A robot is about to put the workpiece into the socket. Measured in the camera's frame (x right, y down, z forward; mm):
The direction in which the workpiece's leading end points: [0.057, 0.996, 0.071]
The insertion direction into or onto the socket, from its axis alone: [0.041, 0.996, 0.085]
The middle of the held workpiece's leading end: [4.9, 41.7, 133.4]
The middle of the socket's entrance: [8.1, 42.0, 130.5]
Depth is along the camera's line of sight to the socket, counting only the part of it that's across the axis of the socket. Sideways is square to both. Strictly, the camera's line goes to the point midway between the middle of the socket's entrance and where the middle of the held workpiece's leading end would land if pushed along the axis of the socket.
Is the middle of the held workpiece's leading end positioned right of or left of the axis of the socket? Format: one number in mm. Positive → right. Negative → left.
-3.3
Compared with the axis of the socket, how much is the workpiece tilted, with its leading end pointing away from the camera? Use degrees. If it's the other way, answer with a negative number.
-1
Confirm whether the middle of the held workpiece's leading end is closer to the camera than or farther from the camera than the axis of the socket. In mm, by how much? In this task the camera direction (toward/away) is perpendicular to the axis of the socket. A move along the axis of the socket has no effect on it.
Farther, 2.9 mm
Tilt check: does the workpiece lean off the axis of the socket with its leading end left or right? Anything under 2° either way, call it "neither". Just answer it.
neither
